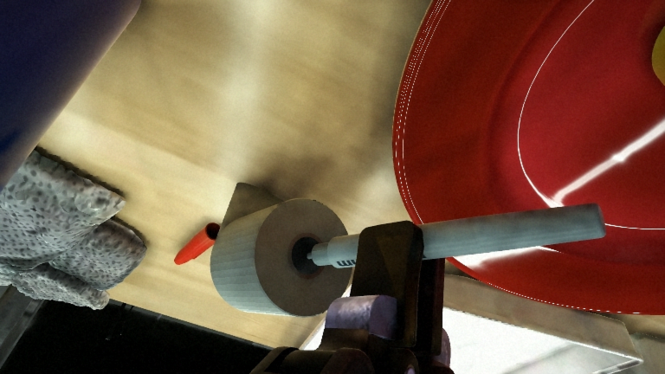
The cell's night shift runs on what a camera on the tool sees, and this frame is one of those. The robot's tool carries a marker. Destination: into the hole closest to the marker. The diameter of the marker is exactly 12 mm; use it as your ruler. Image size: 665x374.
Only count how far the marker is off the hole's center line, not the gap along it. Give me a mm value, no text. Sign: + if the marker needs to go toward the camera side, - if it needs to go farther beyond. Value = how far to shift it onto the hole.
-1.0
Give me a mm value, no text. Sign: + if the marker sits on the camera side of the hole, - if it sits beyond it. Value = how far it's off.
1.0
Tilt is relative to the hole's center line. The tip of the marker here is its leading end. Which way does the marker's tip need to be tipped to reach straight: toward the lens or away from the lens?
Away from the lens, by 13°.
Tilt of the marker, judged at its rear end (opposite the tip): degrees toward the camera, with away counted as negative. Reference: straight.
-13°
